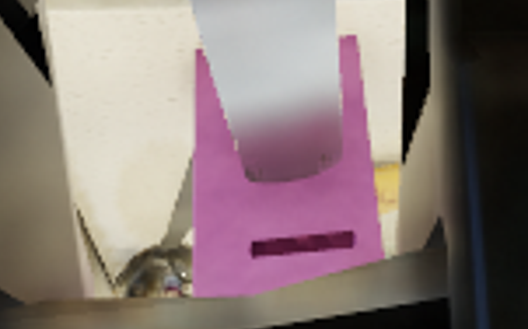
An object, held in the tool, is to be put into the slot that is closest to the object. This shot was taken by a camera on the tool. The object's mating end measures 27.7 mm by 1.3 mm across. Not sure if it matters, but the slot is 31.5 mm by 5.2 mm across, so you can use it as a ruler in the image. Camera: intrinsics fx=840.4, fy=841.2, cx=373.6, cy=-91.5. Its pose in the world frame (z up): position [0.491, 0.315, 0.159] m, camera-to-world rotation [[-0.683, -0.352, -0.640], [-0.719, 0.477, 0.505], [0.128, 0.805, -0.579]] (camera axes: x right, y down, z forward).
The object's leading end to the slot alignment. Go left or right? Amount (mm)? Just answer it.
1.1 mm right
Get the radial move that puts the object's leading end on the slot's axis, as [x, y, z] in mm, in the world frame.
[-0.6, -0.6, 13.0]
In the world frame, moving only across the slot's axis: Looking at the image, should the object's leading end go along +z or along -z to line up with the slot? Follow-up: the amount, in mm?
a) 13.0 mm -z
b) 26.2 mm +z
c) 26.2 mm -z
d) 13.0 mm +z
d
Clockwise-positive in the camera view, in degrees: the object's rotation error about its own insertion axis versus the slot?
-5.7°
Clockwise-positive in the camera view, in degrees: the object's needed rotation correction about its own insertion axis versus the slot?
5.7°
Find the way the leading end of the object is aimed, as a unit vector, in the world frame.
[-0.70, 0.71, 0.00]
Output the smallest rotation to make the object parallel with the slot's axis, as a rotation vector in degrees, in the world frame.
[0, 0, -1]
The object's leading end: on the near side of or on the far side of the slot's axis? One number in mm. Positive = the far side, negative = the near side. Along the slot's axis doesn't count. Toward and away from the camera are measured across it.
13.0
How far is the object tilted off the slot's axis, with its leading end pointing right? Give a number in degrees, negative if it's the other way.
1.2
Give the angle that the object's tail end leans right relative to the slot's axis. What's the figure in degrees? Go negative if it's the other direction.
-1.2
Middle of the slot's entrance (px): [303, 243]
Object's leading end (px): [295, 178]
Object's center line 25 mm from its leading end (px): [291, 147]
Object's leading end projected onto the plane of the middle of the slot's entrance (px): [297, 200]
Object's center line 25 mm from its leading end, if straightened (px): [293, 147]
